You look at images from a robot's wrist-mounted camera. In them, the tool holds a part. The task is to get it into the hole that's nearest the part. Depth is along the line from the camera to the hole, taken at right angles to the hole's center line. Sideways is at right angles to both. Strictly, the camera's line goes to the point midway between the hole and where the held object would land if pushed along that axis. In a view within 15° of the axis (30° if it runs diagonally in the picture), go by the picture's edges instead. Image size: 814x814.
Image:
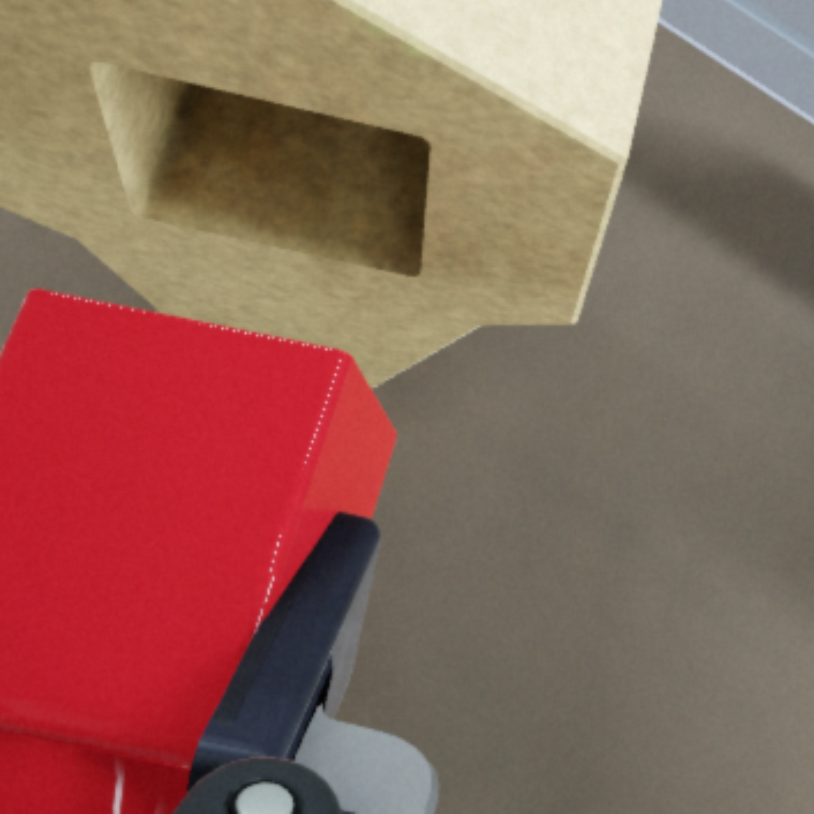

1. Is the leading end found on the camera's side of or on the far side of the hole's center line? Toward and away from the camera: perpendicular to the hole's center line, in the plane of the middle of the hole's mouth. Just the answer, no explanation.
Camera's side
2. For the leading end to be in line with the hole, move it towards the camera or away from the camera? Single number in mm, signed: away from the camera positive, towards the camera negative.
+2
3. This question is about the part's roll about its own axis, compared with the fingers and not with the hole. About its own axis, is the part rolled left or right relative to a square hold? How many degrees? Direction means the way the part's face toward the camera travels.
7 degrees left
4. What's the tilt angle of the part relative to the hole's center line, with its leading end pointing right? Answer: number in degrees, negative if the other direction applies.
+1
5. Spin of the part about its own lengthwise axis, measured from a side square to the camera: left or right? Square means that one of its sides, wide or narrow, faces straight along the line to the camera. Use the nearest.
Left
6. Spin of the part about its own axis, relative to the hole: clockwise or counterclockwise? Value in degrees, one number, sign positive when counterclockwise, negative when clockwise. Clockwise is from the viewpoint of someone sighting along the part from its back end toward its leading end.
+8
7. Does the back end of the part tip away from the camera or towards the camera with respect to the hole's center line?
Away
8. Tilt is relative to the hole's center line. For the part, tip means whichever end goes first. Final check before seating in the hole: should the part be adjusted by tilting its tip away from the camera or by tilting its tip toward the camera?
It should be adjusted by tilting its tip 6° away from the camera.
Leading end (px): (230, 366)
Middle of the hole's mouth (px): (270, 180)
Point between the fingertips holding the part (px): (163, 549)
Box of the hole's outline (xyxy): [86, 58, 431, 278]
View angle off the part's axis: 77 degrees
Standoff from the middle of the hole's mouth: 24 mm
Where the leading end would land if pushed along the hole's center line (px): (297, 178)
